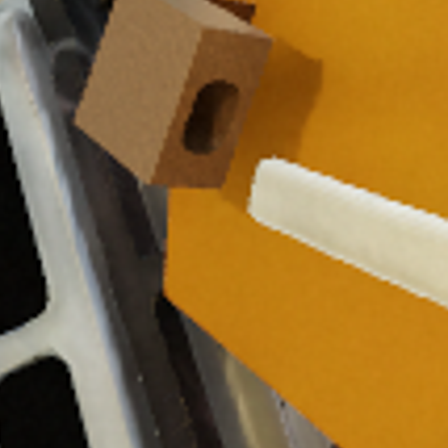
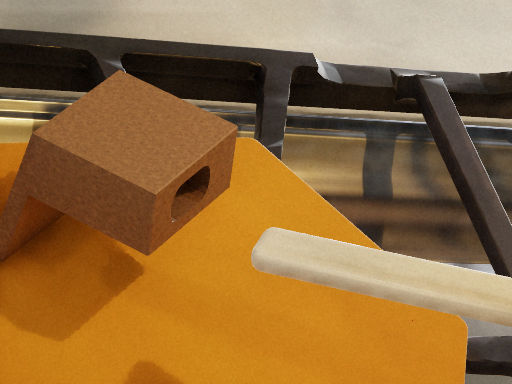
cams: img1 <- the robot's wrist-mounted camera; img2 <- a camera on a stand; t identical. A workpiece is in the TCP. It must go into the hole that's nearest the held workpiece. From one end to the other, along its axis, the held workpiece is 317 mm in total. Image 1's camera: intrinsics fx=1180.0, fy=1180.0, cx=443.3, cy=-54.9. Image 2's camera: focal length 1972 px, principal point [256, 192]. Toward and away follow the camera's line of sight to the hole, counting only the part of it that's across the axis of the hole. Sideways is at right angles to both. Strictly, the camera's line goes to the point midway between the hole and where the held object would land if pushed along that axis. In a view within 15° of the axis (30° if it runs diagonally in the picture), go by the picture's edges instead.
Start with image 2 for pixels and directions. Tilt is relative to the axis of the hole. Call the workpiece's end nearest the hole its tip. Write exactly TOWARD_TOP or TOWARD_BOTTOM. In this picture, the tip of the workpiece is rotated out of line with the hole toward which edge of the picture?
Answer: TOWARD_BOTTOM

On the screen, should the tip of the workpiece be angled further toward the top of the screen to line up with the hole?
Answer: Yes

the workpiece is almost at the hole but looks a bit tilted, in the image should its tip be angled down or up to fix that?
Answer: its tip should be angled up.

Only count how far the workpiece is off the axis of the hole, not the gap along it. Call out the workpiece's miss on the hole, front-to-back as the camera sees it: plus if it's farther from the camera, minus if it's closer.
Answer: -5.0 mm

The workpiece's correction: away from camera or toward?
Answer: Away from the camera.

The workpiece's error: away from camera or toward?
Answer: Toward the camera.

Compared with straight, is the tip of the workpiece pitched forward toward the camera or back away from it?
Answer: The tip is pitched forward toward the camera.

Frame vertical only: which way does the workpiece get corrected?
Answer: Toward the top

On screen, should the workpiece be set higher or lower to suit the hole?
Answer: higher
